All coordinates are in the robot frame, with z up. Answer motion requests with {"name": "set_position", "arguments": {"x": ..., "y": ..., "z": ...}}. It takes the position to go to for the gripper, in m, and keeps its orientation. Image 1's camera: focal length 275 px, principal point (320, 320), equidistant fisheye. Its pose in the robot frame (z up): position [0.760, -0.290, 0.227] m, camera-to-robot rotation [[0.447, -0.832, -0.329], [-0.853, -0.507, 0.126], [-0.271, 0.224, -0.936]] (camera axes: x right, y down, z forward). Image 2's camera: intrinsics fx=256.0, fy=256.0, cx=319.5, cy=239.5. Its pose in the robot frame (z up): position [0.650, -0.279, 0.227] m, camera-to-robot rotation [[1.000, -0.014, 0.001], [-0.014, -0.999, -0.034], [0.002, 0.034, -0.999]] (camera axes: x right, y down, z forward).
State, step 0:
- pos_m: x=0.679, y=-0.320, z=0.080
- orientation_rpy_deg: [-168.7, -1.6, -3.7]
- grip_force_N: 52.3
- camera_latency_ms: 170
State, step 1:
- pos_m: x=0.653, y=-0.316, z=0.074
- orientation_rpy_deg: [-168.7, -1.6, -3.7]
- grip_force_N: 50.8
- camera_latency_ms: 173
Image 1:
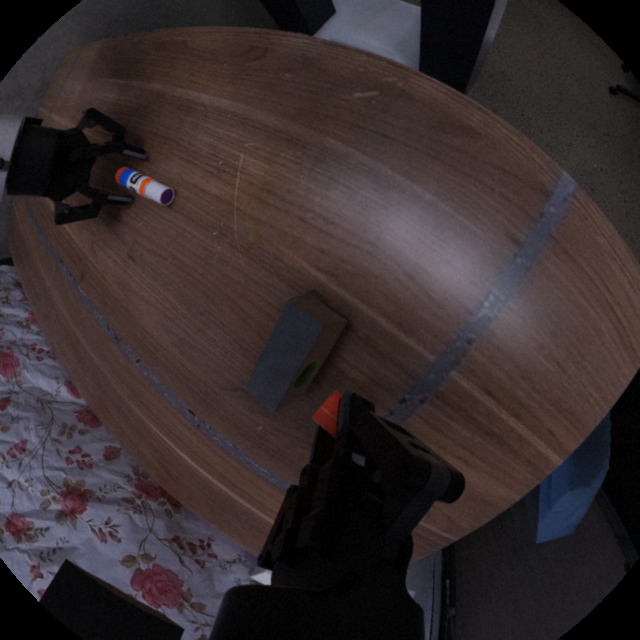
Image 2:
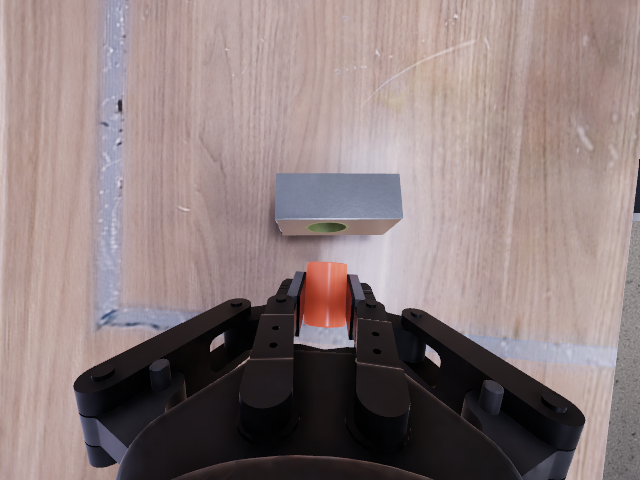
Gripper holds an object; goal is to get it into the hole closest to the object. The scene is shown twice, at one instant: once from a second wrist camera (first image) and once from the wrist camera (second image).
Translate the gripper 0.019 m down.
{"name": "set_position", "arguments": {"x": 0.653, "y": -0.316, "z": 0.055}}
